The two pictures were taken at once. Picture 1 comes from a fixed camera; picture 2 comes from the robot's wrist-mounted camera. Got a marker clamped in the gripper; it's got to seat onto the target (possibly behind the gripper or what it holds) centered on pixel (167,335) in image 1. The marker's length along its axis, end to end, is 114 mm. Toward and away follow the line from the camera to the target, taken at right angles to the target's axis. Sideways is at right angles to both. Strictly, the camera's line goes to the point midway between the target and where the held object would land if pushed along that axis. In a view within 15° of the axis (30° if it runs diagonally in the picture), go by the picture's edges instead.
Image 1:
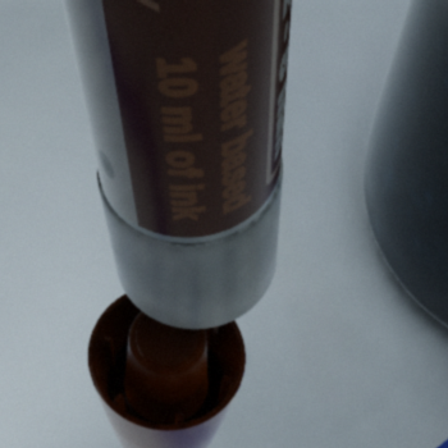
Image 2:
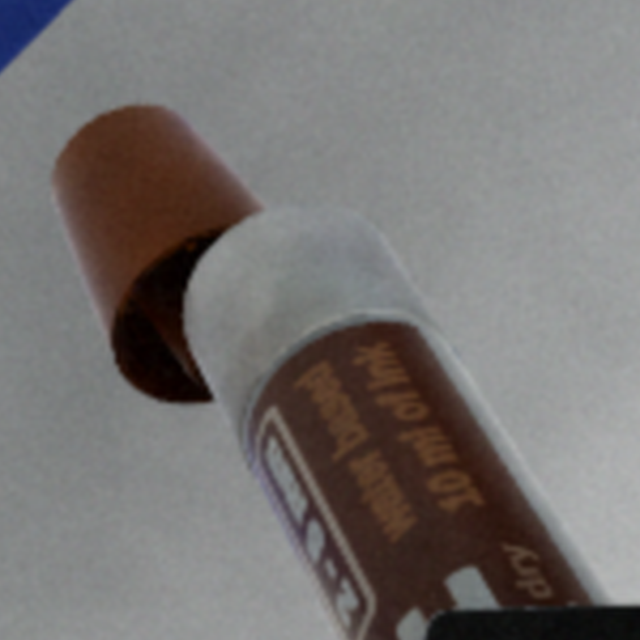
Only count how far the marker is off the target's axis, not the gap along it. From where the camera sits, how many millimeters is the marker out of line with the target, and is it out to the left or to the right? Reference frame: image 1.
3 mm, to the right
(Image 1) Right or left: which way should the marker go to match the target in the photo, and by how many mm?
Left, 3 mm
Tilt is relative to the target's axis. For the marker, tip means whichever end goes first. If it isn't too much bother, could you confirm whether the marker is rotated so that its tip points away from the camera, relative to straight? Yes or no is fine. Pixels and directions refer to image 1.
No
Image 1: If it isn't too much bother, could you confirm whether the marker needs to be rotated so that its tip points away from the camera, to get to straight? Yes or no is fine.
Yes
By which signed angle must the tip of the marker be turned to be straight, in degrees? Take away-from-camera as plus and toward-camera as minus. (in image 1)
+4°
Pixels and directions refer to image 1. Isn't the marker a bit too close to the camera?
No
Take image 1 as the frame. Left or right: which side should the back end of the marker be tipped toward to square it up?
Right
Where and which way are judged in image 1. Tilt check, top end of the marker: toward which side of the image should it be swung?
Right
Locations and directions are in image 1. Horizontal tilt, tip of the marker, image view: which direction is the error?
Right
